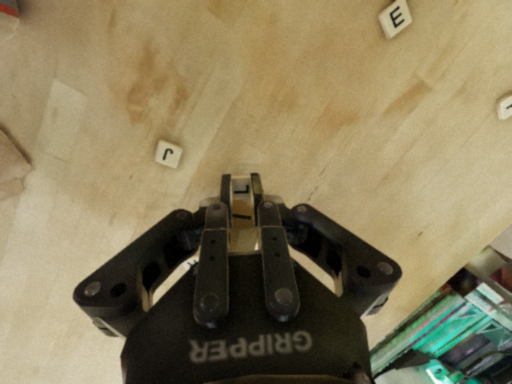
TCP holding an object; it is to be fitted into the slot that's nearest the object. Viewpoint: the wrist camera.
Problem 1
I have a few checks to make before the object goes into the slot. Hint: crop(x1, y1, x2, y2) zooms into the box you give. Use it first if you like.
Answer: crop(170, 140, 270, 240)
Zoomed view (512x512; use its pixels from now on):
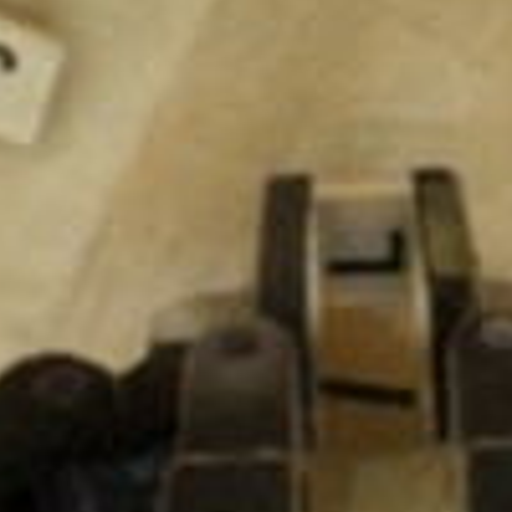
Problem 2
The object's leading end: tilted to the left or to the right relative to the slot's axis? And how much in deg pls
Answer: Right, 12°
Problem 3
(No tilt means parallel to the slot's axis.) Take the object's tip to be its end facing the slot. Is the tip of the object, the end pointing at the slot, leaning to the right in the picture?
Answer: Yes
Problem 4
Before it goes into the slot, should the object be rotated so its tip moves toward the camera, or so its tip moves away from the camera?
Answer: It should be rotated so its tip moves toward the camera.
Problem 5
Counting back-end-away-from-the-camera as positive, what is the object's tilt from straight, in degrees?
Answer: -8 degrees
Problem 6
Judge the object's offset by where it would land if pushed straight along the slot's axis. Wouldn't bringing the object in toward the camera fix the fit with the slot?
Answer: Yes
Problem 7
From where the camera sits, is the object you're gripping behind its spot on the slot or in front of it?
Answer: Behind
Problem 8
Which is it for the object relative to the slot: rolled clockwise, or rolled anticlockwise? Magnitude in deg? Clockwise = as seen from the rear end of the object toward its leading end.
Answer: Clockwise, 2°
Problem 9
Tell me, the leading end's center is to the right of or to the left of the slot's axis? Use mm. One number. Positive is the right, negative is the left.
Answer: -0.9
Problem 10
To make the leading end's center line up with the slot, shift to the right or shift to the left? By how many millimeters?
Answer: Right, 0.9 mm
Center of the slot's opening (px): [354, 391]
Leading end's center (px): [369, 299]
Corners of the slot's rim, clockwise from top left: [289, 372], [417, 391], [420, 409], [288, 390]
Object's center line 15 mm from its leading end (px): [365, 212]
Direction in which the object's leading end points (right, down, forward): [0.00, 0.87, 0.49]
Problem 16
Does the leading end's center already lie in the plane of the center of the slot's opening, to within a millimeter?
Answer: No
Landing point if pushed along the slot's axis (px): [352, 372]
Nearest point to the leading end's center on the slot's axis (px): [371, 316]
